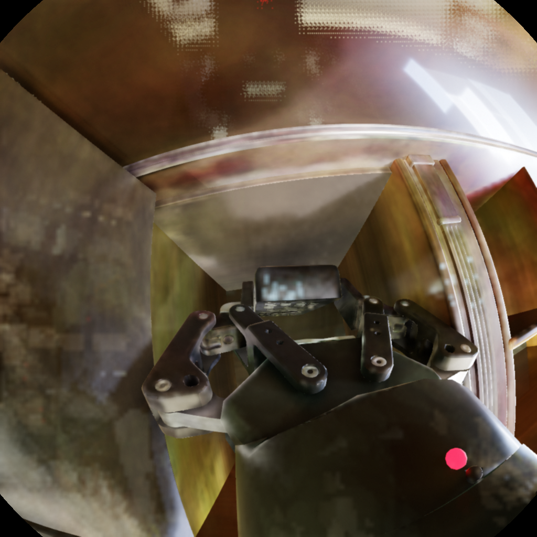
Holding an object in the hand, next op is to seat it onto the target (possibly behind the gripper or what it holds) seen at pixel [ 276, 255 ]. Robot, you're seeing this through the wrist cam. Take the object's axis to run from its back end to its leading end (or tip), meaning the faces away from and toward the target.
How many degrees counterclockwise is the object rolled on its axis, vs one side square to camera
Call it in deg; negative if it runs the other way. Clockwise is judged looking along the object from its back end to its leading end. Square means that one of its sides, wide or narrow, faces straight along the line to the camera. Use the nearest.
-8
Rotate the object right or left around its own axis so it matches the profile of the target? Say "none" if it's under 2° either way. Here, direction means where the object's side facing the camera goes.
Left
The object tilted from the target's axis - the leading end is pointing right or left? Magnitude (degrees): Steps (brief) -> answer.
Leading end at (285, 284)
20 mm back along its center line: (286, 306)
If it were straight, that would be at (288, 306)
The difference has a component of 2.2 px left
At about 1.12 px/mm, that's 2.2 / 1.12 = 2.0 mm
Its back end leans asin(2.0 / 20) = 6° that way, so its leading end points right
Answer: Right, 6°
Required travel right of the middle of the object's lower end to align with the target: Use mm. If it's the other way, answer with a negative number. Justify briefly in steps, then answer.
Leading end at (285, 284), target at (276, 255)
Gap along the axis ≈ 35.1 mm
Pushed straight on, it lands at (279, 249)
Its miss has a component of 4.0 px right
Scale that way ≈ 1.02 px/mm
Offset = 4.0 / 1.02 = 3.9 mm
Answer: -3.9
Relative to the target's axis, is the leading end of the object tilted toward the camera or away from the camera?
Toward
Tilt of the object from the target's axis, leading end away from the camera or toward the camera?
Toward
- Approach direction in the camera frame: [-0.14, -0.94, 0.31]
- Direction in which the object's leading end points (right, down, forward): [-0.04, -0.96, 0.26]
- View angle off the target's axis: 69°
